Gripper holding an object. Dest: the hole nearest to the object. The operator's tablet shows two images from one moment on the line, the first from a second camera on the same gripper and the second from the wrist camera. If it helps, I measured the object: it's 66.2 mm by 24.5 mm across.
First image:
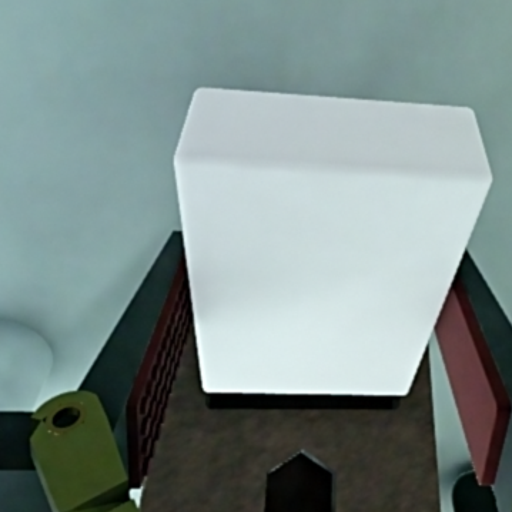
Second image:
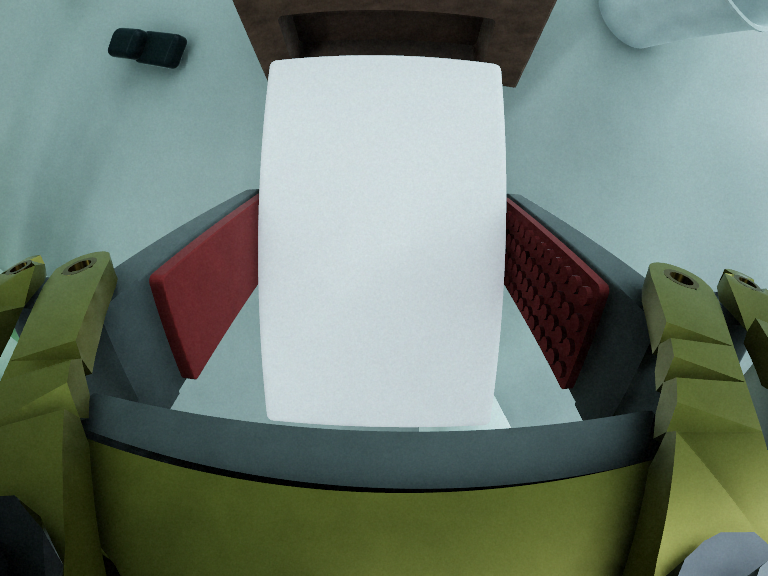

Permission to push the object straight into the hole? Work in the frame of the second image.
Not yet. Tilt the object's back end 15° toward the viewer, pivoting on its leading end. Then push it straight in.

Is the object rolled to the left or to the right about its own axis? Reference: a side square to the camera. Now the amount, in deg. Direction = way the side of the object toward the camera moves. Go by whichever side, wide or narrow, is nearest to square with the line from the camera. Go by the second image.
Left, 1°
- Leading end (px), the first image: (308, 358)
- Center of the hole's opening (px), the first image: (306, 368)
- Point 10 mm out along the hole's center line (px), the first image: (308, 362)
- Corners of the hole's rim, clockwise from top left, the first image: (215, 328), (397, 332), (400, 409), (204, 408)
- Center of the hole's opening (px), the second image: (386, 39)
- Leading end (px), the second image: (385, 72)
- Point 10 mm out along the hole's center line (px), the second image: (385, 59)
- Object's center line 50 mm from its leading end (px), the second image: (382, 231)
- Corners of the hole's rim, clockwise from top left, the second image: (276, 16), (497, 19), (479, 71), (293, 68)
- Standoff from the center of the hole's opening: 16 mm
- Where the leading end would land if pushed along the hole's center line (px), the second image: (386, 40)
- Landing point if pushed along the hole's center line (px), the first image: (306, 367)

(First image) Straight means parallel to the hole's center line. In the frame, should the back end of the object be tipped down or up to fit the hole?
down
